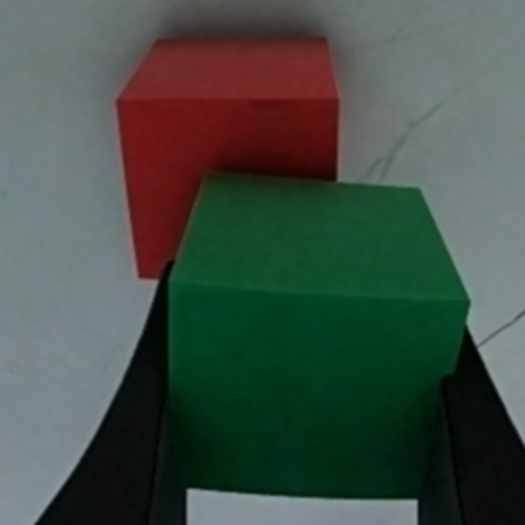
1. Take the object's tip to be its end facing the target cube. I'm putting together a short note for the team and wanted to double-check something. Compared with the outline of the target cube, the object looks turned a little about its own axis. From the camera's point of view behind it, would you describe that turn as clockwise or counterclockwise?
Clockwise

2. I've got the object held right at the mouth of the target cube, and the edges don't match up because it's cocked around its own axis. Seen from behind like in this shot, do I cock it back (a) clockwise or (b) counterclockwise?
b

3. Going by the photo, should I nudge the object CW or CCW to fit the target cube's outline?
Nudge it 5° CCW.

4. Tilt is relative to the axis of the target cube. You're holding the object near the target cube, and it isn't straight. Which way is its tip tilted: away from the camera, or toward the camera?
away

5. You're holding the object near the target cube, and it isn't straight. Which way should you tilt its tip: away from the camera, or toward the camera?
toward

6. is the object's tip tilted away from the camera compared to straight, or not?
yes

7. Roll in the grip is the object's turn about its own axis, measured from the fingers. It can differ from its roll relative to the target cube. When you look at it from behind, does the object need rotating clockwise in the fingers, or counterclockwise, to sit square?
counterclockwise

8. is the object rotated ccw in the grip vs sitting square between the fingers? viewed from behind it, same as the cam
no

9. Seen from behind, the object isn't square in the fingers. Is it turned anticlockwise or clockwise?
clockwise

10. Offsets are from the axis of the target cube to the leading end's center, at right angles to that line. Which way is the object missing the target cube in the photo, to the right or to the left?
It's missing it to the right.

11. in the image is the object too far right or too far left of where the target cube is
too far right

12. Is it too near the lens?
No

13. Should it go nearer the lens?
Yes
